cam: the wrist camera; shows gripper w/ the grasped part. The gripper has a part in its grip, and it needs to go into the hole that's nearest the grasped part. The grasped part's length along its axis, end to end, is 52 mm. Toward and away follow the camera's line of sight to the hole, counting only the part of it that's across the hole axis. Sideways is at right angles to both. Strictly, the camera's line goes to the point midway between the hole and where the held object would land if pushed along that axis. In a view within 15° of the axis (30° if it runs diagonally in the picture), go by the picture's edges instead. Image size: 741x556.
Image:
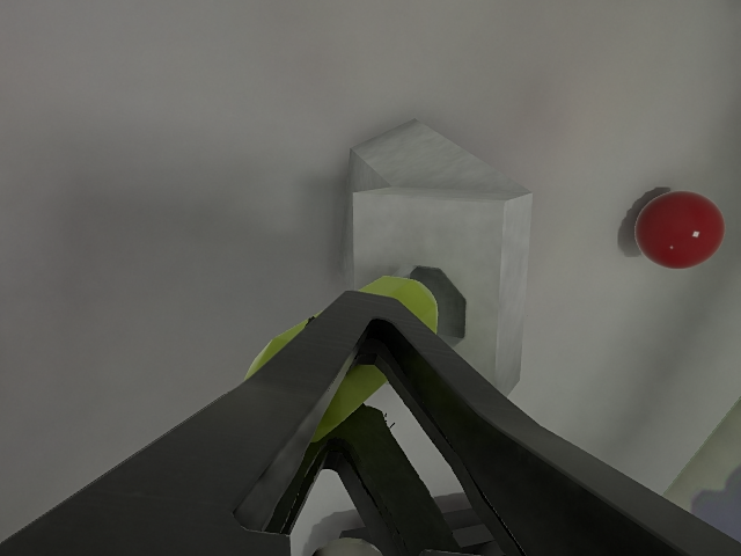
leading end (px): x=413, y=305
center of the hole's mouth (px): x=421, y=311
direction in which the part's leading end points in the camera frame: [0.52, -0.29, 0.80]
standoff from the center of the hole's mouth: 1.2 mm
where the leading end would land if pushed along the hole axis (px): x=415, y=304
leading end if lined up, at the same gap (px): x=418, y=313
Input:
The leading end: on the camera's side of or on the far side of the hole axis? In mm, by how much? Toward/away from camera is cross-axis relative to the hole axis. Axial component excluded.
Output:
far side, 0.2 mm
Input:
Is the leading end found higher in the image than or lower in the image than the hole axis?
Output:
higher
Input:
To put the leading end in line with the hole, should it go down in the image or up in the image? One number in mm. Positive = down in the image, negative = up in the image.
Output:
2.3
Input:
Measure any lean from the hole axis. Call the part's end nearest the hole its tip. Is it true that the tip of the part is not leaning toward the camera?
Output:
No
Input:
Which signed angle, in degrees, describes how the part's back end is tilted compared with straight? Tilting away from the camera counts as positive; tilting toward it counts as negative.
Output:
+3°
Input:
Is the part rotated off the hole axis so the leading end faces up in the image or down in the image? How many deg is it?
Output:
up, 3°
